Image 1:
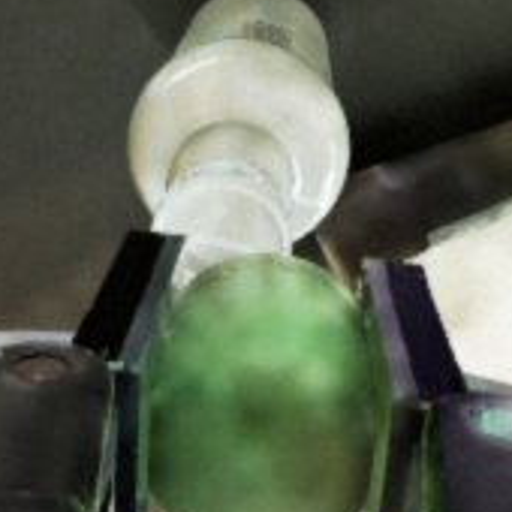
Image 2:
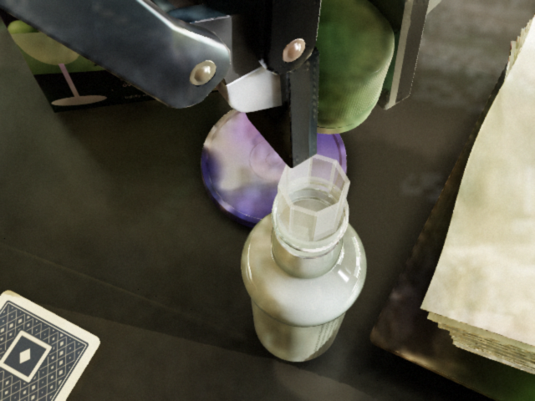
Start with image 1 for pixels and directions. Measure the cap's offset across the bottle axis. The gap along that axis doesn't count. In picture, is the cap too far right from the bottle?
Yes
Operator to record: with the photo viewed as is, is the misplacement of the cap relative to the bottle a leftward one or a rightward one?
Rightward
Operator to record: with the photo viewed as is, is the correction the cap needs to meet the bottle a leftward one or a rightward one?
Leftward
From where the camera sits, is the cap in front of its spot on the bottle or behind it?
in front
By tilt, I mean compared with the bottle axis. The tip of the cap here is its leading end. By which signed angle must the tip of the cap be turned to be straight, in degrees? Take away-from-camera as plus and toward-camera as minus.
+4.4°
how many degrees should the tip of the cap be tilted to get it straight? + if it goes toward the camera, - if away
-4.4°
